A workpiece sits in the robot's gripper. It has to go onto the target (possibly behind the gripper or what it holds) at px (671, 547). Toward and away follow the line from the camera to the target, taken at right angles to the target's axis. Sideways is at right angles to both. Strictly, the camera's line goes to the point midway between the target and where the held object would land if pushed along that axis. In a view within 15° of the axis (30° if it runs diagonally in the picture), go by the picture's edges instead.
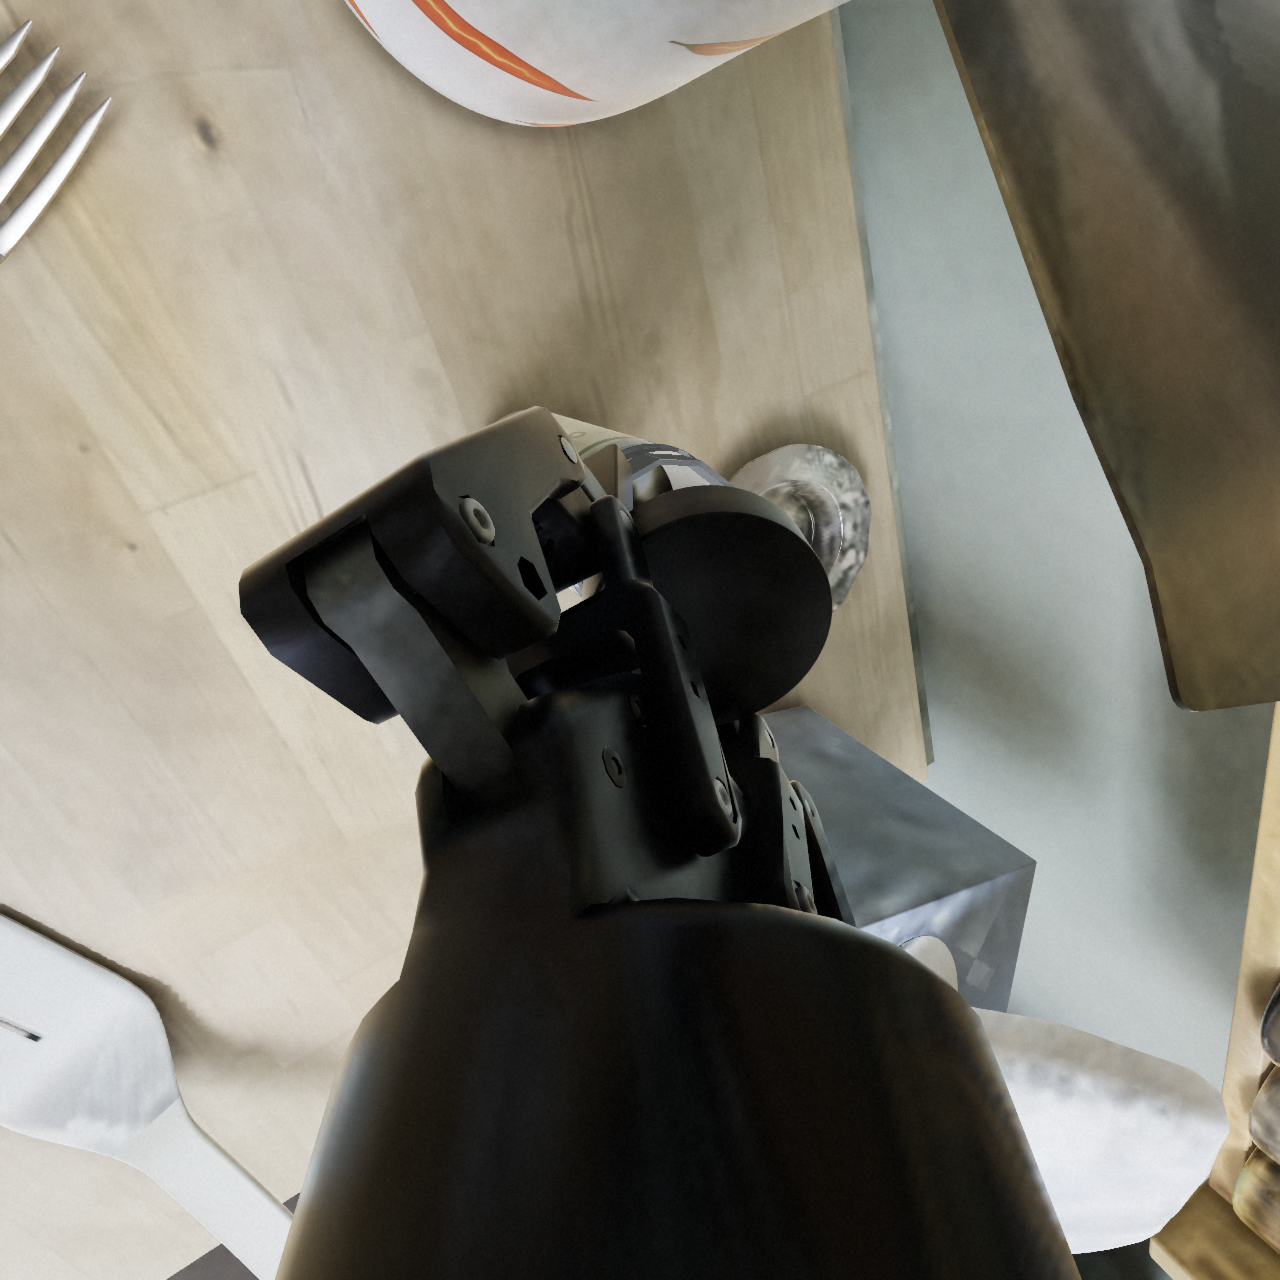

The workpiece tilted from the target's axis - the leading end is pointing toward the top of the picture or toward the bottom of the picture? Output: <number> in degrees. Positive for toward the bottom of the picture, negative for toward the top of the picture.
-19
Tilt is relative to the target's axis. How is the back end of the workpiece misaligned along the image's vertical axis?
Tilted down
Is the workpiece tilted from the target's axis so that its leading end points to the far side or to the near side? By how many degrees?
11° to the far side
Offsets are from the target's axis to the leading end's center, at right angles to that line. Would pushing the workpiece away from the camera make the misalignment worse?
No
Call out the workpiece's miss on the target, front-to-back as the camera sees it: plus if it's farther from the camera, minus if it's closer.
-6 mm
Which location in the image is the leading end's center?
[698, 595]
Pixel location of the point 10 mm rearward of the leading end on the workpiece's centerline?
[707, 619]
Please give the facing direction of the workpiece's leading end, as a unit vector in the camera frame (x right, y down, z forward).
[-0.11, -0.54, 0.83]
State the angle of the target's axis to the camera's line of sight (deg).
32
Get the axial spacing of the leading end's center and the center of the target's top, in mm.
28
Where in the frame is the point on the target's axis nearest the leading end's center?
[733, 578]
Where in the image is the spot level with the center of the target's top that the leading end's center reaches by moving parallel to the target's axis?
[640, 562]
